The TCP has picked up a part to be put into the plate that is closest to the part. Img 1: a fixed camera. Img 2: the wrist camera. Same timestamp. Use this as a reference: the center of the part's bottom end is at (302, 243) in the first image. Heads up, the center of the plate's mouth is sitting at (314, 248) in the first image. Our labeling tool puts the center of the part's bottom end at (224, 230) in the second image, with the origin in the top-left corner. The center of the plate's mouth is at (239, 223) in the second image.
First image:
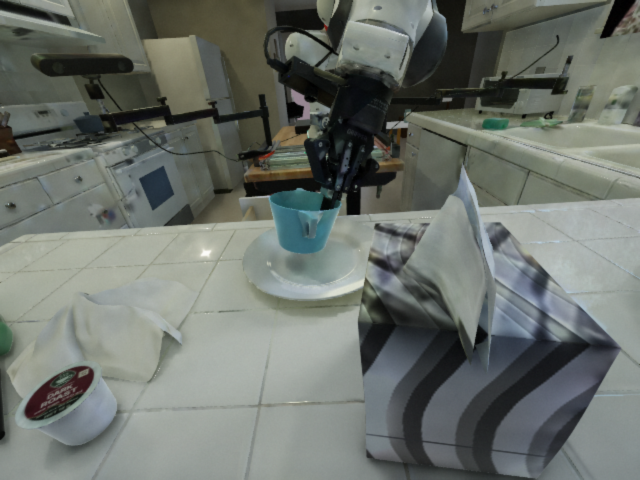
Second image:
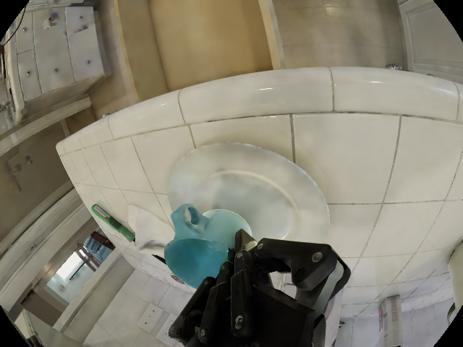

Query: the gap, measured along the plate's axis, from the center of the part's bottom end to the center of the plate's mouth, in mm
11.4 mm

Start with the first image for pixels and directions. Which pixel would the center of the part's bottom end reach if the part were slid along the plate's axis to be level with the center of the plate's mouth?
(302, 250)

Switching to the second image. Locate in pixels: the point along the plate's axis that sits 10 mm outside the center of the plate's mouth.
(237, 229)

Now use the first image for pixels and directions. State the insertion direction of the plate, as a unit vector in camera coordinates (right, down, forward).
[0.07, 0.86, 0.51]

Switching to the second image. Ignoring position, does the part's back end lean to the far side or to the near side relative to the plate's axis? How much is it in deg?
near side, 10°

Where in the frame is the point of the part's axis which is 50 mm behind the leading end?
(212, 260)

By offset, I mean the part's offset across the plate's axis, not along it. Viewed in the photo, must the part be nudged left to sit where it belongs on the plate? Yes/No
No

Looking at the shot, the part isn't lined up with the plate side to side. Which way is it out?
Left

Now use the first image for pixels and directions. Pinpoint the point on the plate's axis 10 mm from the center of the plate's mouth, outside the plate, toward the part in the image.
(314, 242)

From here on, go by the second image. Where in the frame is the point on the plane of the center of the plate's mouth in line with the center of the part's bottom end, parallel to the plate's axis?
(227, 224)

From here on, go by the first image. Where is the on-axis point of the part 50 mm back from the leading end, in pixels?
(304, 210)

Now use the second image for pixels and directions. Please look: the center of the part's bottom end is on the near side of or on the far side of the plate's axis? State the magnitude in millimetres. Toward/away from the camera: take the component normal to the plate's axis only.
far side, 11.1 mm

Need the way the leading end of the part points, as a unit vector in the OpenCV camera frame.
[0.21, -0.40, 0.89]

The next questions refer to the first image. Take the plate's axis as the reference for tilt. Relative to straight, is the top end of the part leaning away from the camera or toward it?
It leans 6 degrees away from the camera.

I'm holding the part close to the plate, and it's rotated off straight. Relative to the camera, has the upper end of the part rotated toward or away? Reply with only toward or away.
away
